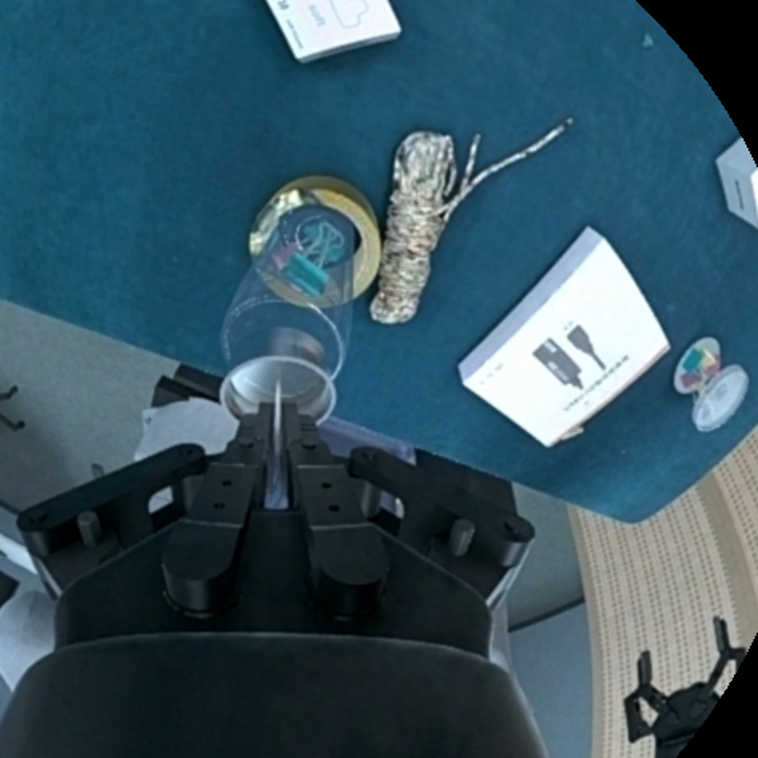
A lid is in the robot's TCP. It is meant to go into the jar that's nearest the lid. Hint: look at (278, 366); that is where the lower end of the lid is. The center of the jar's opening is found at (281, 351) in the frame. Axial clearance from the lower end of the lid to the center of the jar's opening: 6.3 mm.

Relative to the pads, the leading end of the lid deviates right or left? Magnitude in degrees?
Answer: 0°
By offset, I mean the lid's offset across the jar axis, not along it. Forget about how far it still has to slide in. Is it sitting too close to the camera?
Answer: No
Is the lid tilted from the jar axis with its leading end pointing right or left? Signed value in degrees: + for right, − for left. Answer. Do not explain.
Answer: -10
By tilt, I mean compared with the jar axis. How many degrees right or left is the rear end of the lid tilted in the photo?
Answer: 10° right.
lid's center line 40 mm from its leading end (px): (277, 434)
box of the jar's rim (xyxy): [227, 301, 337, 393]
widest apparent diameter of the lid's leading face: 100 px
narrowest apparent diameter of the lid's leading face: 73 px
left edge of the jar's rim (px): (227, 336)
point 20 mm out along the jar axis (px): (273, 378)
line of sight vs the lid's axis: 43°
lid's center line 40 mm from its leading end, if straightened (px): (260, 428)
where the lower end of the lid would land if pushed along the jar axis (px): (280, 358)
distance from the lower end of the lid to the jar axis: 4.3 mm
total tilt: 11°
